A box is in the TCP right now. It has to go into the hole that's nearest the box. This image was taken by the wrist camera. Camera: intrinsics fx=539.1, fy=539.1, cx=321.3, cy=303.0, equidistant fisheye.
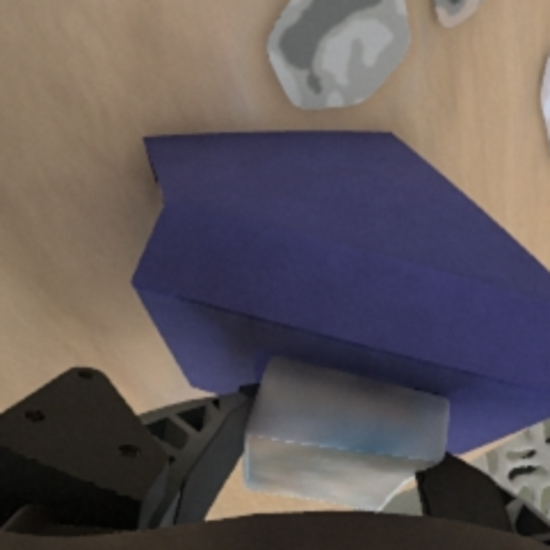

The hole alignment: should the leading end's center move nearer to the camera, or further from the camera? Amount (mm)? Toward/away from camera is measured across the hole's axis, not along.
Hard to tell from this view: somewhere between 2.0 mm nearer and 11.0 mm further. I'd look again from closer, or from another side.

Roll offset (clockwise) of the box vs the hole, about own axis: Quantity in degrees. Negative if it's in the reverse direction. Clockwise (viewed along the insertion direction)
0.5

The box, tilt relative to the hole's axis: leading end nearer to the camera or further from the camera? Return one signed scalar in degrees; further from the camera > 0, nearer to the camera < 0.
13.5

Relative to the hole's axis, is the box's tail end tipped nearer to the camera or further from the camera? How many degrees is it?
Nearer, 13.5°

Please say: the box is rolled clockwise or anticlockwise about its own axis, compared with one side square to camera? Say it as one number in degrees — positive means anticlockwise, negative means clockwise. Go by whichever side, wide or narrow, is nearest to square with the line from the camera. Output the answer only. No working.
-4.9
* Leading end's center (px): [341, 419]
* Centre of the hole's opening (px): [334, 397]
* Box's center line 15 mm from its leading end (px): [331, 462]
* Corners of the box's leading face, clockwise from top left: [270, 348], [451, 396], [392, 469], [259, 434]
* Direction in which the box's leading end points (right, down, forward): [0.22, -0.77, 0.60]
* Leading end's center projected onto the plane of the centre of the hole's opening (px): [346, 398]
